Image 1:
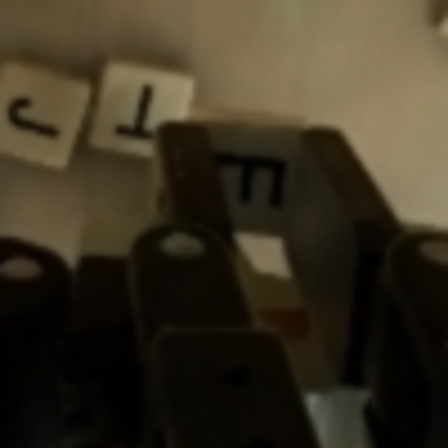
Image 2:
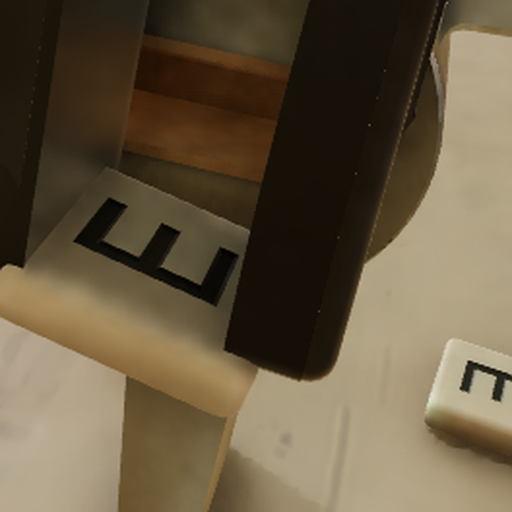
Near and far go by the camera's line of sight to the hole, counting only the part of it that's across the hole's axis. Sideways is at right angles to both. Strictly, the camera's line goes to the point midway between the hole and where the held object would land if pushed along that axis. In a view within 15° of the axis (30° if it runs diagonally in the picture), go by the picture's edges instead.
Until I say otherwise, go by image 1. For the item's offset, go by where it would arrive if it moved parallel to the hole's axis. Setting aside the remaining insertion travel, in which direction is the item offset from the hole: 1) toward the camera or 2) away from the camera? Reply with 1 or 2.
2
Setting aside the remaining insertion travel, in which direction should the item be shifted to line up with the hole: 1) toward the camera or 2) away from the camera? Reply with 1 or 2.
1
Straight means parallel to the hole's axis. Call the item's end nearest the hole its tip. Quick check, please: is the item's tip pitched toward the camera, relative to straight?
No
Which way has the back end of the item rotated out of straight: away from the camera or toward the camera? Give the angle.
Toward the camera, 4°
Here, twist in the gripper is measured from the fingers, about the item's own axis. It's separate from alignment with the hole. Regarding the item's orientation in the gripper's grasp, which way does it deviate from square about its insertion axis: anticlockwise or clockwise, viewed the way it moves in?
Clockwise
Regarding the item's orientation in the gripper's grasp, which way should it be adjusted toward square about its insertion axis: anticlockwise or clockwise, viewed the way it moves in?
Anticlockwise
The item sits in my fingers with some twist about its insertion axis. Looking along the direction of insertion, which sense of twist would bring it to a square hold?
Counterclockwise
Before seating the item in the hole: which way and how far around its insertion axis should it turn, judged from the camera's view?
counterclockwise 12°
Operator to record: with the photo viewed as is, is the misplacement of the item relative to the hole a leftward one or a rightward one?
Leftward
